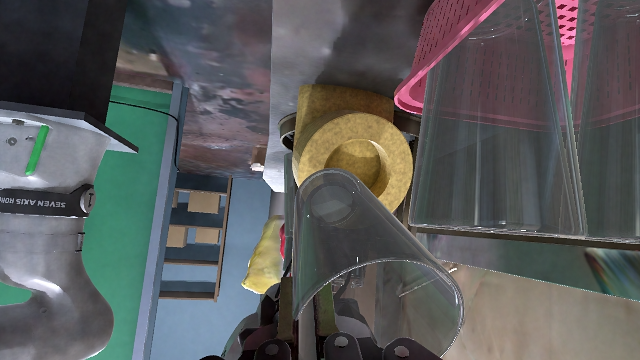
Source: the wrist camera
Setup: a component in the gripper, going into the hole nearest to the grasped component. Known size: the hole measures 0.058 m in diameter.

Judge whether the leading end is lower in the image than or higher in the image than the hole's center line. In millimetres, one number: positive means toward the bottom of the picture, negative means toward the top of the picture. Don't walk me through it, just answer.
13.7
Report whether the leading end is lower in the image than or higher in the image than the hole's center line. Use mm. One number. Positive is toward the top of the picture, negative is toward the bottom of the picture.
-13.7
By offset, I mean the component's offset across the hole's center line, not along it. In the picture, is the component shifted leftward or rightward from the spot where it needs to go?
It's shifted leftward.
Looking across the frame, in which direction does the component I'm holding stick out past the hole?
To the left.
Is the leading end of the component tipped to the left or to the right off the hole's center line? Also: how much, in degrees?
Right, 3°
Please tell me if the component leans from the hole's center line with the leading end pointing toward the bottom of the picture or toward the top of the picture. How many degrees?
Up, 7°
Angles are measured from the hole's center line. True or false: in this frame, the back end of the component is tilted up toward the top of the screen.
False
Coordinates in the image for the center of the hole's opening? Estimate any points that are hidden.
(357,173)
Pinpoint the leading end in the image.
(330,200)
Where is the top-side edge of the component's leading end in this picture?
(331,167)
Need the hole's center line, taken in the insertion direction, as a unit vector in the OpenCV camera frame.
[-0.19, -0.26, 0.95]
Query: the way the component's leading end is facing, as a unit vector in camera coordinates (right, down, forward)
[-0.14, -0.39, 0.91]
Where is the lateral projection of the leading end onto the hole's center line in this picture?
(366,181)
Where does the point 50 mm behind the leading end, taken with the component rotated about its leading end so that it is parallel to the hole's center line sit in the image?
(347,227)
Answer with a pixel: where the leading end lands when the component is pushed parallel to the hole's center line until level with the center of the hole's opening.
(324,191)
